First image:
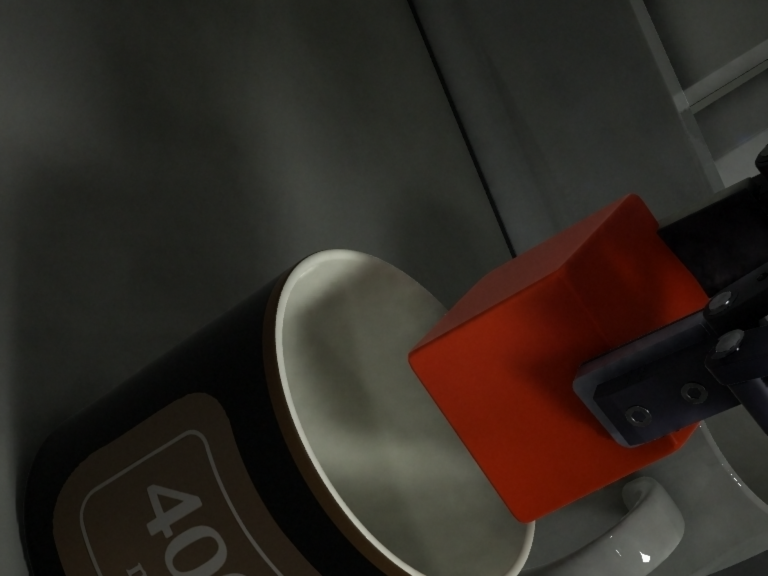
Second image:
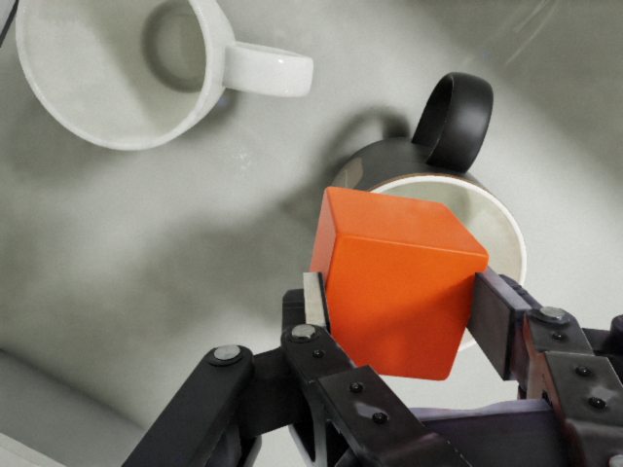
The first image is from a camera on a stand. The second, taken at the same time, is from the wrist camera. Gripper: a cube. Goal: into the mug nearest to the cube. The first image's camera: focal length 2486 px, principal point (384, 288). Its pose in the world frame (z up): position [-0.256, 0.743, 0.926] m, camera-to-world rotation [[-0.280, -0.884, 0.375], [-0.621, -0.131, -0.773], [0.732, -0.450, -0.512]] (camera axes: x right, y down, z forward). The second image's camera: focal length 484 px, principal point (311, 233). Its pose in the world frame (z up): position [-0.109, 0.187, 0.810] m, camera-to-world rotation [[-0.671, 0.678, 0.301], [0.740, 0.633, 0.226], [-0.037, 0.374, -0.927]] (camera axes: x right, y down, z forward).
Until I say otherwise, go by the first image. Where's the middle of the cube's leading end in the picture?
(501, 398)
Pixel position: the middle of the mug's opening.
(411, 417)
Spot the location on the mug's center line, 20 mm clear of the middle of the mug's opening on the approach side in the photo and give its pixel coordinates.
(474, 381)
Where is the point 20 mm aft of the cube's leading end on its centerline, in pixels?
(562, 365)
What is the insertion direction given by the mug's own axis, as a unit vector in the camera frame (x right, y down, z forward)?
[-0.73, 0.45, 0.51]
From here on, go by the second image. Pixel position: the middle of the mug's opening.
(421, 275)
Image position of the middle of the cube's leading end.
(372, 250)
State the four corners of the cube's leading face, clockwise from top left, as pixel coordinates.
(325, 184), (444, 202), (413, 308), (304, 295)
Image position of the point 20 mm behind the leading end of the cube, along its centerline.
(380, 272)
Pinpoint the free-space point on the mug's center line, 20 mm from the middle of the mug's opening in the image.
(429, 297)
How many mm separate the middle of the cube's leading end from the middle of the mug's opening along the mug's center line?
8.6 mm
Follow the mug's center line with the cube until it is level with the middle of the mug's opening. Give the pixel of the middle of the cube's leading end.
(370, 242)
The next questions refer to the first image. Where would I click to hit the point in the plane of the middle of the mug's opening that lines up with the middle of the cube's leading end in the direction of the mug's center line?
(474, 413)
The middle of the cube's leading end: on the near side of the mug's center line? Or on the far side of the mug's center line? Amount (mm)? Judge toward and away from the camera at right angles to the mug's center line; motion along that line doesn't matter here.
far side, 26.9 mm
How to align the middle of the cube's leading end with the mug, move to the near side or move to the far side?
near side
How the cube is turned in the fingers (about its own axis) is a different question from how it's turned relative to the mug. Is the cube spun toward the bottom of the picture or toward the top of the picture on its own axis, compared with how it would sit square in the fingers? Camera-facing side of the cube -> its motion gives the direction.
up
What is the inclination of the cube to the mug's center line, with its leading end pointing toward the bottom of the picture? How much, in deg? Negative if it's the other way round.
-1.2
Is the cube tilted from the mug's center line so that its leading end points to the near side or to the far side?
far side
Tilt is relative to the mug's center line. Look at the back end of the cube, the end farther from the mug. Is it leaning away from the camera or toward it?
Toward it
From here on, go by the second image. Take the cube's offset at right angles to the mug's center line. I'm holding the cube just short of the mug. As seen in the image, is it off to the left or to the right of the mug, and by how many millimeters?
To the left, 16.9 mm
